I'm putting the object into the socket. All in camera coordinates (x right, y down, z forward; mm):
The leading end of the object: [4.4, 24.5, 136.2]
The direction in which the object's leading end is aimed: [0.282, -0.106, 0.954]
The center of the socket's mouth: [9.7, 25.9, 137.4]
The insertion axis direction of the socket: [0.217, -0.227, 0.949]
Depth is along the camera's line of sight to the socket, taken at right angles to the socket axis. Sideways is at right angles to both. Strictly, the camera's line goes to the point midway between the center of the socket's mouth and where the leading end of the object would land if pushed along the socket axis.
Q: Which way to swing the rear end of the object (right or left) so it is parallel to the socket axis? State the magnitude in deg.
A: 6° right
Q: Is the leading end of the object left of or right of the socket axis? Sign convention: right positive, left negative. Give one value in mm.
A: -5.3
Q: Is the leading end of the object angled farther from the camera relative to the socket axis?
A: Yes
